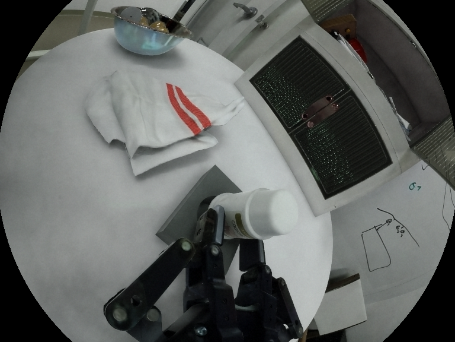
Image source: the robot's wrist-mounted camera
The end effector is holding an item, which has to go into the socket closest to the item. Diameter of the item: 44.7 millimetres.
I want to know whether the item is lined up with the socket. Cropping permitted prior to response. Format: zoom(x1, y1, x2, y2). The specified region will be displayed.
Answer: zoom(150, 130, 300, 280)
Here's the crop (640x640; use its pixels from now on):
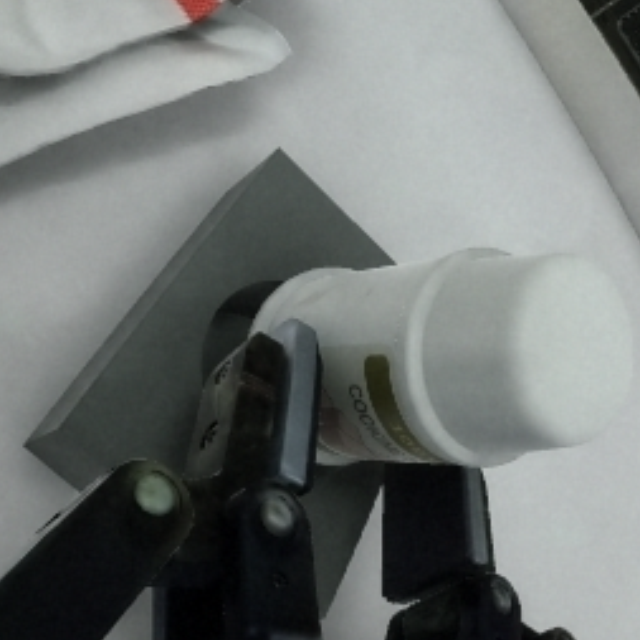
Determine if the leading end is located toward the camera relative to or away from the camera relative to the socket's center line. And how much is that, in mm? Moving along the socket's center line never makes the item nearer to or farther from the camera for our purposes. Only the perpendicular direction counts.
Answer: Away, 4 mm
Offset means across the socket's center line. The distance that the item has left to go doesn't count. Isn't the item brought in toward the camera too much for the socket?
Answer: No
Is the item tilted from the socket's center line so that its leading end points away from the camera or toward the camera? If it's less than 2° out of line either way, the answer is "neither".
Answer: Away
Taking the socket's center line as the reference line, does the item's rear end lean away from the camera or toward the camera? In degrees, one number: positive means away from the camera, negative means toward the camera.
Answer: -11
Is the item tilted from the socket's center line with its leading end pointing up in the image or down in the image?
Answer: Up
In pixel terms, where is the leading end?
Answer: [332, 366]
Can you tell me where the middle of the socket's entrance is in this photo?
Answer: [294, 378]
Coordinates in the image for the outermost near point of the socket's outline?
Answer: [210, 410]
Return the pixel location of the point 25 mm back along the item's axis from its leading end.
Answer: [400, 361]
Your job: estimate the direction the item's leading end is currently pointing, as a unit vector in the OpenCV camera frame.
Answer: [-0.53, 0.27, 0.81]
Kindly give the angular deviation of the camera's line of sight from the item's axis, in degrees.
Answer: 32°
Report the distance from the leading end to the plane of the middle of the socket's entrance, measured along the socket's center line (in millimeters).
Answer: 10 mm
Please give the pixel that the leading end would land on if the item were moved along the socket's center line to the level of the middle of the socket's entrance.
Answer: [306, 376]
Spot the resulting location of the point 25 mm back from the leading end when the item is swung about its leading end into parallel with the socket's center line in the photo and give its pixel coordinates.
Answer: [410, 334]
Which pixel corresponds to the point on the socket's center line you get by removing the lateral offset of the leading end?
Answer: [320, 367]
